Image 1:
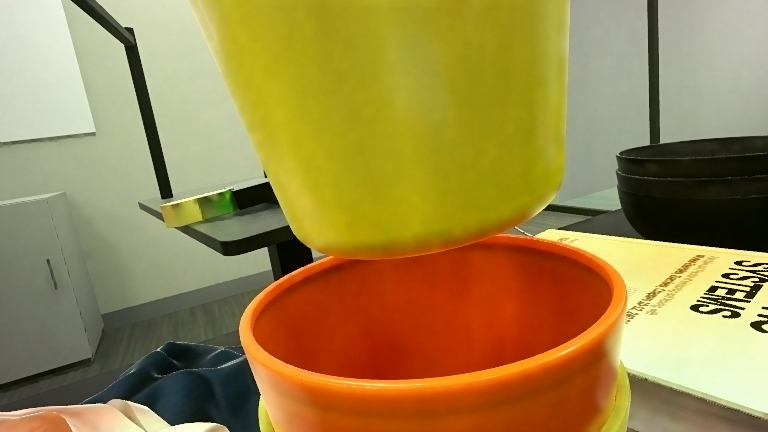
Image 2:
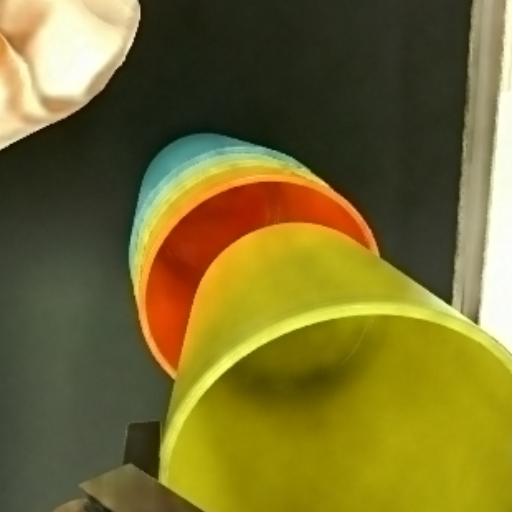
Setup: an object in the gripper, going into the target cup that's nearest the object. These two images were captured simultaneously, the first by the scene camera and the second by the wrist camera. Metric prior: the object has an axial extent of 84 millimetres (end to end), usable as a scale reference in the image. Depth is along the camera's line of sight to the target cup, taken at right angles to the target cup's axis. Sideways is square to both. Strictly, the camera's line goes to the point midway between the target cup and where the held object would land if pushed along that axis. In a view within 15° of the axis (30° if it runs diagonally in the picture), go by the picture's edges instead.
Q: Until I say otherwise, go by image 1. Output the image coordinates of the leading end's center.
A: (426, 216)

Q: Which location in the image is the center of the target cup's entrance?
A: (422, 281)

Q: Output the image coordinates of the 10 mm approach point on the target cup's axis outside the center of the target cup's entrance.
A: (417, 236)

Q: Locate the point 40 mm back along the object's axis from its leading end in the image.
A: (386, 23)

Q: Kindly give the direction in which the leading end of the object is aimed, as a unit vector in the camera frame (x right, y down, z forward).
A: [0.22, 0.94, 0.25]

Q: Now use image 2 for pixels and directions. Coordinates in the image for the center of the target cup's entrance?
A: (263, 297)

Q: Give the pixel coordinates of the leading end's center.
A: (287, 310)

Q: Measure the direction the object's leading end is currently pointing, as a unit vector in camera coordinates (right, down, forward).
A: [-0.07, -0.41, 0.91]

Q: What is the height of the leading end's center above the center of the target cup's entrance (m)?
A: 0.0135 m

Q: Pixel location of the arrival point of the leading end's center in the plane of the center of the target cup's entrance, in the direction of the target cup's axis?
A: (276, 292)

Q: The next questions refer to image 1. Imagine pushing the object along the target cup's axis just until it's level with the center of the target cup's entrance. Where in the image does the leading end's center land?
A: (433, 274)

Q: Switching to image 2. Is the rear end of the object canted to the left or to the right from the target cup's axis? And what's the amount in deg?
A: left, 5°

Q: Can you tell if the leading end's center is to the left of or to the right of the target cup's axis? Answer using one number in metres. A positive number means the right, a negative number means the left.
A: 0.0043

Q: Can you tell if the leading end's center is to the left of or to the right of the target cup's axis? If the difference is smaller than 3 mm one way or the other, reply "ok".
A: right
